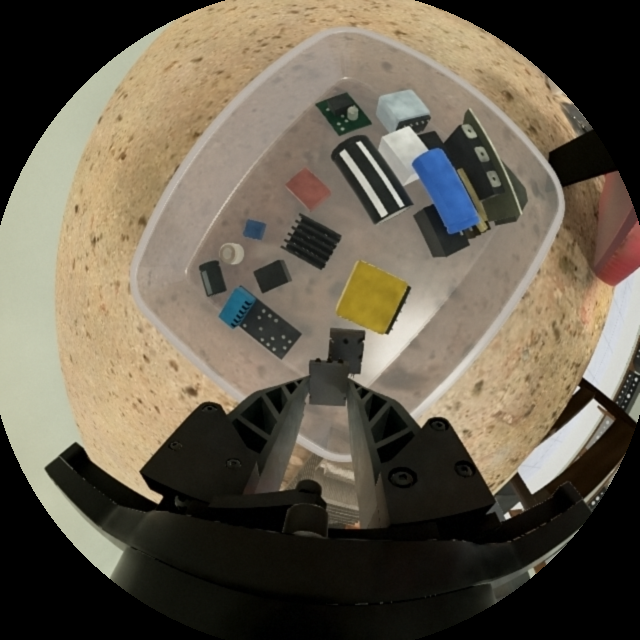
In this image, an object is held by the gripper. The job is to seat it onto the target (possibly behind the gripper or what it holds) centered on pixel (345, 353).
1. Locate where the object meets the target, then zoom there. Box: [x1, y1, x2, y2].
[260, 320, 380, 440]
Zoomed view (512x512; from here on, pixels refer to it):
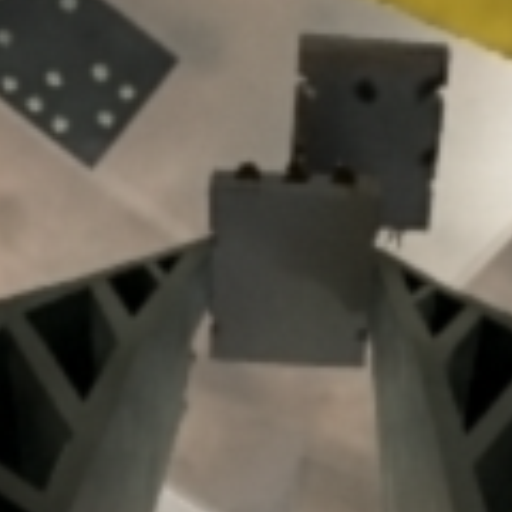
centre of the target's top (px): (366, 141)
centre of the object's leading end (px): (292, 262)
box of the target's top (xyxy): [284, 40, 452, 234]
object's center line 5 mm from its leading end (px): (290, 285)
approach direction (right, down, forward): [0.10, -0.24, 0.97]
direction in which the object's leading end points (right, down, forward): [0.09, -0.32, 0.94]
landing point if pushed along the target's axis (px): (299, 215)

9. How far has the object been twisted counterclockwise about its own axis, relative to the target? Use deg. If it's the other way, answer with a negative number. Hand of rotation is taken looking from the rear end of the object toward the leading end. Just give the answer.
2

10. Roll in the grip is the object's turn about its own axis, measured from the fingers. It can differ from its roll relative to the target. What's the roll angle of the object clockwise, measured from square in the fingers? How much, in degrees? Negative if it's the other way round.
-1

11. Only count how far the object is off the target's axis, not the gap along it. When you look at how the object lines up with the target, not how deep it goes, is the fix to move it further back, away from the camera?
No

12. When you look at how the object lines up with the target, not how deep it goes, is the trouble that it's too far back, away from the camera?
Yes

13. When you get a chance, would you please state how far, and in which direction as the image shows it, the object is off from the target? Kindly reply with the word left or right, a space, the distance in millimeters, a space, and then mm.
left 8.1 mm

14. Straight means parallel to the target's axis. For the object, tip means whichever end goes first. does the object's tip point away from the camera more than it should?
no

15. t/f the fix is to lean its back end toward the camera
true
